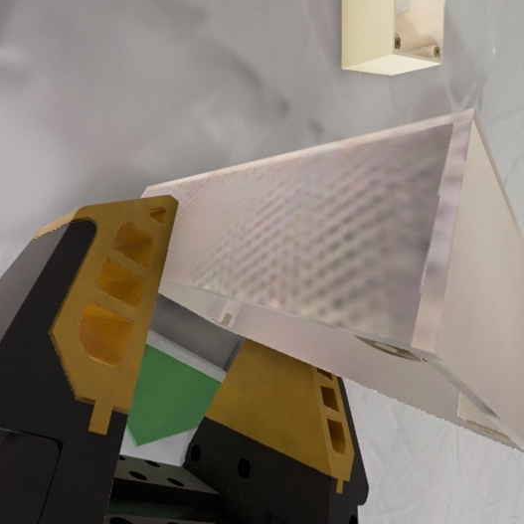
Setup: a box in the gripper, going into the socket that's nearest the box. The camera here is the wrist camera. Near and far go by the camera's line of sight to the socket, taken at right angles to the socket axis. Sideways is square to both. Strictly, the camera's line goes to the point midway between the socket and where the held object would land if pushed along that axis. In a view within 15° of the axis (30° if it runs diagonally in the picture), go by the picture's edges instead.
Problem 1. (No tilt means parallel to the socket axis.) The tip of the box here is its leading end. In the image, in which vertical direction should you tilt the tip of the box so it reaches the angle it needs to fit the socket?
Up
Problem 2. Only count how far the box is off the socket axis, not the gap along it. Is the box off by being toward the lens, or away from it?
Toward the lens, 37 mm.
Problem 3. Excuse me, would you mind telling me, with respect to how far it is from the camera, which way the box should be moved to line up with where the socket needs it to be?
Farther from the camera
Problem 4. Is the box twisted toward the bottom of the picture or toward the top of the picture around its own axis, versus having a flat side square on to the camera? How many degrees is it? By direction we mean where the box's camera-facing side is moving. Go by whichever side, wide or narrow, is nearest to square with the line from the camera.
Up, 17.3 deg
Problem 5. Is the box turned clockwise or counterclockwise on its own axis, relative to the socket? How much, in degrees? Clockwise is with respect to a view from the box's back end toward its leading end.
Counterclockwise, 2.9 deg
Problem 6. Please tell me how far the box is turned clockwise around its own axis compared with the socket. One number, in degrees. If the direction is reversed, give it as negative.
-2.9
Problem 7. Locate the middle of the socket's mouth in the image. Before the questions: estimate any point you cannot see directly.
(212, 323)
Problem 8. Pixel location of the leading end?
(184, 261)
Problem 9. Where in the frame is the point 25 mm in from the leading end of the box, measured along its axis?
(217, 268)
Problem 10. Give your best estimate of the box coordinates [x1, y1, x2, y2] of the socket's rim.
[139, 257, 267, 379]
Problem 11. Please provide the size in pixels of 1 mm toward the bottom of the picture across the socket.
2.0
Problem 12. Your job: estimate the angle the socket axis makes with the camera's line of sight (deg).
41.4 deg
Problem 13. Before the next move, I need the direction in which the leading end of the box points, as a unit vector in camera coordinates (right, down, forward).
[-0.57, -0.02, 0.82]
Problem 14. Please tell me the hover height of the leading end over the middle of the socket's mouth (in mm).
5 mm
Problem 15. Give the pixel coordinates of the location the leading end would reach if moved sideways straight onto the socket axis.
(218, 327)
